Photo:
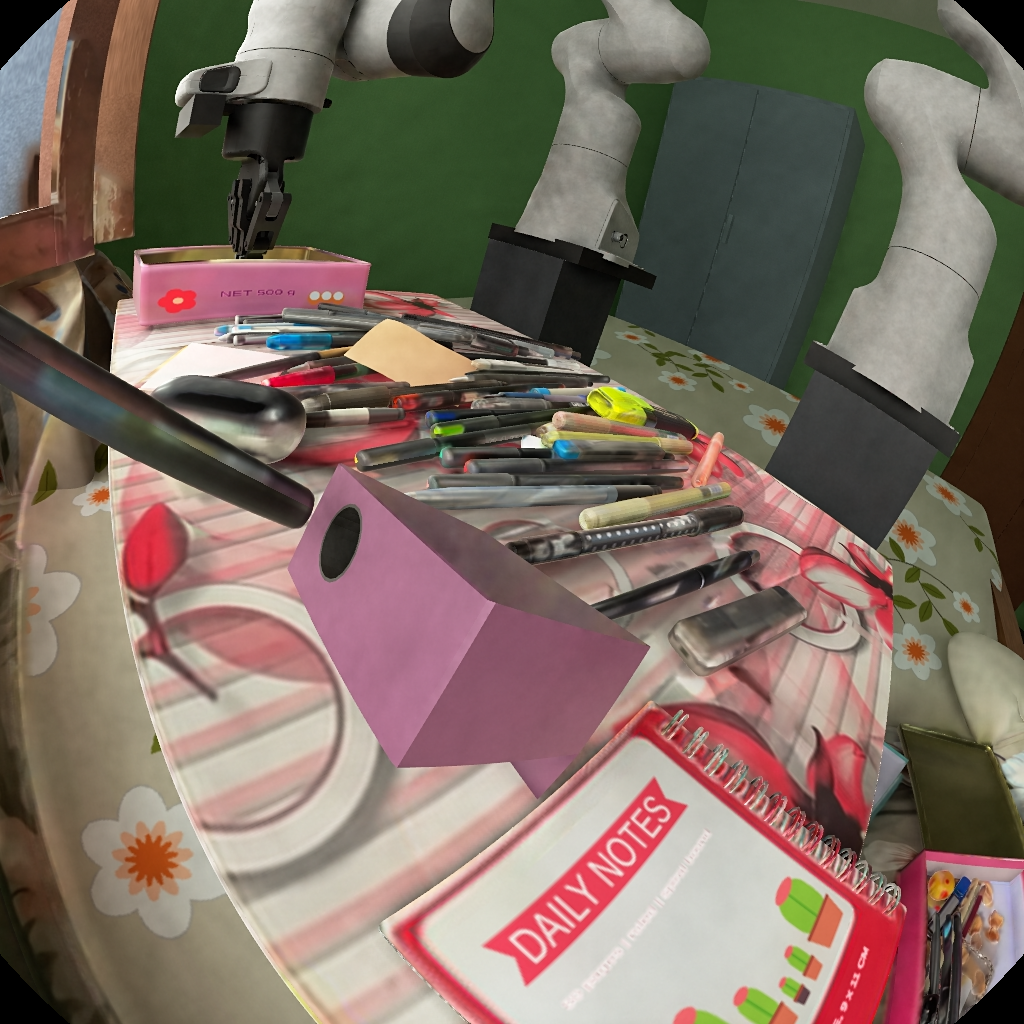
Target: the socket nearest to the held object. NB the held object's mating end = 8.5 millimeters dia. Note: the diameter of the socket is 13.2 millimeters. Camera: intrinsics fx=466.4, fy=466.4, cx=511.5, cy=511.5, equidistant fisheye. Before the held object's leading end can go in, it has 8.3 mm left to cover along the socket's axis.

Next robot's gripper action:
Tilt the held object's rear end 3° toward the bottom of the picture, pivoting on its leading end. Move the held object 2.8 mm toward the bottom of the picture. Then slide it straight in.
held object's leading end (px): (306, 512)
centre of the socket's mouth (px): (339, 542)
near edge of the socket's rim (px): (355, 549)
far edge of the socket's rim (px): (325, 536)
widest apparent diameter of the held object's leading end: 43 px
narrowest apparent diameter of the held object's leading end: 16 px
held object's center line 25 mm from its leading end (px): (173, 444)
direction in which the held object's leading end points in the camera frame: [0.61, 0.39, 0.69]
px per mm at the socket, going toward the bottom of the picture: 5.6
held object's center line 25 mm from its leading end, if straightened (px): (169, 453)
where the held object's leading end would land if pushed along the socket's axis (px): (347, 528)
